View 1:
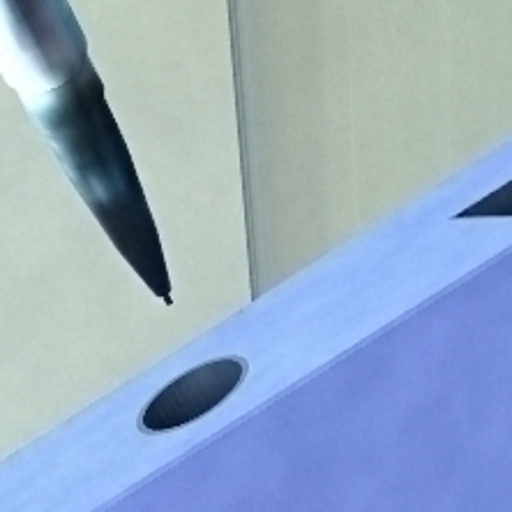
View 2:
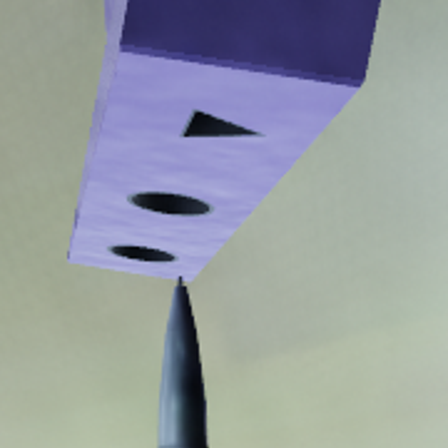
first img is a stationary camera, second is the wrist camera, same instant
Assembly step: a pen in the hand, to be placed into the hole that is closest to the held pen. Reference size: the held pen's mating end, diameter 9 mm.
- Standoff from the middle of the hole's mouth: 10.5 mm
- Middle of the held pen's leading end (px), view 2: (180, 276)

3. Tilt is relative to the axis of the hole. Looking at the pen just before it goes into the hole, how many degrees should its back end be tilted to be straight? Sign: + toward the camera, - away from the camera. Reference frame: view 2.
-3°

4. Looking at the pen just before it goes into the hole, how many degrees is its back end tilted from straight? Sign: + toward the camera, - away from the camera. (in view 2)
+3°
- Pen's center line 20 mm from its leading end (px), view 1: (88, 144)

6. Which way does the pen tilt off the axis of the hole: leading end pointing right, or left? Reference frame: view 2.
Left
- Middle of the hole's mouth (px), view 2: (170, 204)
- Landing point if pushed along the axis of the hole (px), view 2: (194, 202)
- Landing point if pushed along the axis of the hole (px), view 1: (222, 389)

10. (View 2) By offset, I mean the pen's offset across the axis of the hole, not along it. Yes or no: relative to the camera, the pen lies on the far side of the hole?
No

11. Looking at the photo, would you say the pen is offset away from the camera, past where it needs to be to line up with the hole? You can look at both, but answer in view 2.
No
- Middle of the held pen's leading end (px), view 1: (169, 303)
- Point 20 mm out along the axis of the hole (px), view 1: (90, 230)
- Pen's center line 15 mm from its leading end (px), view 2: (181, 381)
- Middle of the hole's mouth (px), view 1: (192, 394)
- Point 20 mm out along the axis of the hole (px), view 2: (144, 341)

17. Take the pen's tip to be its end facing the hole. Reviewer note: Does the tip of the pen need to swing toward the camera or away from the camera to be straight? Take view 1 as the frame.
The tip needs to swing 11° toward the camera.

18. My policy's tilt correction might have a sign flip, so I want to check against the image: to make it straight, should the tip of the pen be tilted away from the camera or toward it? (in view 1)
The tip should be tilted toward the camera.

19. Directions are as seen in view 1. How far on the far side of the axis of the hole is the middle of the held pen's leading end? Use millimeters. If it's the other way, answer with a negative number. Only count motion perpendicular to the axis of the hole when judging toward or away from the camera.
-3.0

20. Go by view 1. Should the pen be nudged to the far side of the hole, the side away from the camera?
Yes
